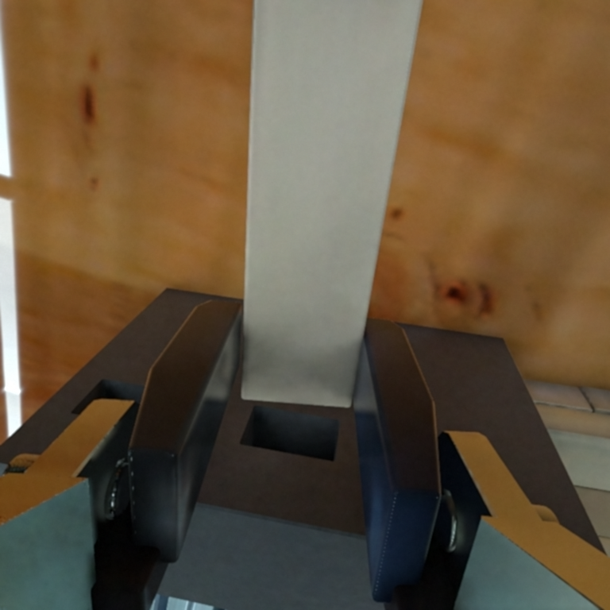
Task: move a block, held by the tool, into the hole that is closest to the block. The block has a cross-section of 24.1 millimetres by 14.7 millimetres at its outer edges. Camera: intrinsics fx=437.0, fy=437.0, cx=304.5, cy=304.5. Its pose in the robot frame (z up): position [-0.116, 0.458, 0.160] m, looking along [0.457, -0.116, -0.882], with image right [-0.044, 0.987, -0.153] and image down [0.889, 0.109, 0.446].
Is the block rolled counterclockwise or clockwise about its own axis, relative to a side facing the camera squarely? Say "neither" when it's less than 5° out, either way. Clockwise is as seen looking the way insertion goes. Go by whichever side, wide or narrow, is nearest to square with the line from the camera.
neither
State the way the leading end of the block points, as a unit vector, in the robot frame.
[1.00, -0.05, 0.00]
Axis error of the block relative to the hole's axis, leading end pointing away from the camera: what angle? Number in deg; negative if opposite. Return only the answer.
0
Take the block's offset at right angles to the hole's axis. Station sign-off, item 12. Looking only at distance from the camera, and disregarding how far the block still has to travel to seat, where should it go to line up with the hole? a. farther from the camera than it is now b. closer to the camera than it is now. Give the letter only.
a
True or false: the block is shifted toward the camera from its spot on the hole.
True
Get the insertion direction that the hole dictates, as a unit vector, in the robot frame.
[1.00, -0.04, 0.00]
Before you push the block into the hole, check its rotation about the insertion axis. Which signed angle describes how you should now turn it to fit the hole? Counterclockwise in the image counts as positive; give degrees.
-8°
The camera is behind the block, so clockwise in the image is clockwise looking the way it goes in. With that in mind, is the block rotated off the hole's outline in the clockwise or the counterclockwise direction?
It's rotated off in the counterclockwise direction.
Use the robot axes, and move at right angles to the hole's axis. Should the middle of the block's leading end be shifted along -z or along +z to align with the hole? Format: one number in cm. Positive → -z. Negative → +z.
0.68
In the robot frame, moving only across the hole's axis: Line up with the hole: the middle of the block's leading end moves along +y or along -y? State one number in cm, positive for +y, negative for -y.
-0.09
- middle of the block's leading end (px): [296, 383]
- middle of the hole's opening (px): [291, 431]
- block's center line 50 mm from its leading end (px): [319, 161]
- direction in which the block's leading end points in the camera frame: [-0.09, 0.88, 0.46]
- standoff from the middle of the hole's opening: 2.14 cm
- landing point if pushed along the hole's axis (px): [290, 450]
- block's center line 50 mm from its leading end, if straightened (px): [318, 161]
